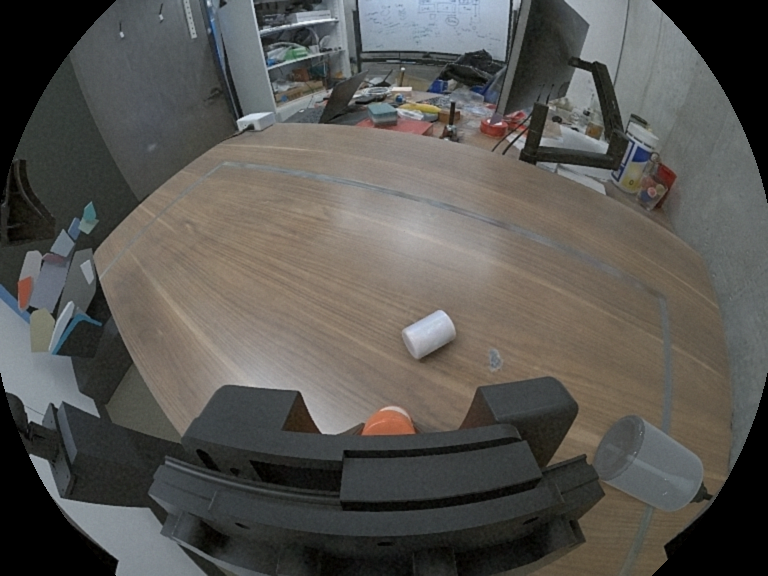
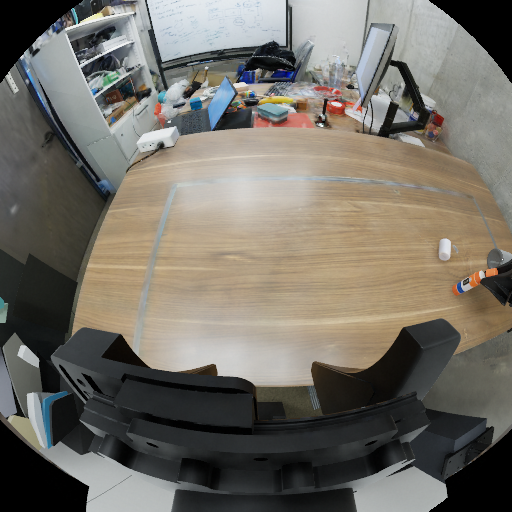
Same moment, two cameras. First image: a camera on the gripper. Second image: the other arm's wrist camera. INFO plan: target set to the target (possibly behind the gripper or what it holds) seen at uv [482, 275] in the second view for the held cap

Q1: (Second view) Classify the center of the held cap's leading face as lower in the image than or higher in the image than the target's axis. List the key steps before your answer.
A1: Lower end at (487, 276), target at (482, 275)
Gap along the axis ≈ 12.0 mm
Pushed straight on, it lands at (483, 278)
Its miss has a component of 3.1 px down in the image
Scale that way ≈ 0.46 px/mm
Offset = 3.1 / 0.46 = 6.7 mm
So: lower
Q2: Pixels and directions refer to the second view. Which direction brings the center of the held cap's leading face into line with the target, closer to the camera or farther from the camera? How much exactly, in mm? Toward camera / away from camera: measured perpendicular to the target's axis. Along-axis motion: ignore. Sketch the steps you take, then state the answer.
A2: Lower end at (487, 276), target at (482, 275)
Gap along the axis ≈ 12.0 mm
Pushed straight on, it lands at (483, 278)
Its miss has a component of 0.2 px farther from the camera
Scale that way ≈ 0.21 px/mm
Offset = 0.2 / 0.21 = 1.0 mm
So: closer, 1.0 mm
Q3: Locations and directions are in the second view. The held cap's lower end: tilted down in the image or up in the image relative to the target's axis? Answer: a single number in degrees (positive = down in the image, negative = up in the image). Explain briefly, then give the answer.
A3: Lower end at (487, 276)
20 mm back along its center line: (495, 274)
If it were straight, that would be at (494, 272)
The difference has a component of 2.8 px down in the image
At about 0.48 px/mm, that's 2.8 / 0.48 = 5.8 mm
Its back end leans asin(5.8 / 20) = 17° that way, so its lower end points up in the image
So: -17
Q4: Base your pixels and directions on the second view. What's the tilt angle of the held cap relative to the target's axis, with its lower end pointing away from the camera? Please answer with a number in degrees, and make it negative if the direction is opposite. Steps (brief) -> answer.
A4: If it were straight, the held cap would be seen about 60° from end-on
It's seen about 70° from end-on
Its back end leans 70 - 60 = 10° farther from the camera, so its lower end points closer to the camera
So: -10
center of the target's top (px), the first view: (392, 424)
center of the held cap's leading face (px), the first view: (388, 433)
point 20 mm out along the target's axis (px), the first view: (390, 419)
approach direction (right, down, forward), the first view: [0.06, 0.59, 0.81]
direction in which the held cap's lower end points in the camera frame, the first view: [0.02, 0.29, 0.96]
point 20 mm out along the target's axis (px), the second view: (488, 271)
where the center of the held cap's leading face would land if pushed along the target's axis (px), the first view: (389, 435)
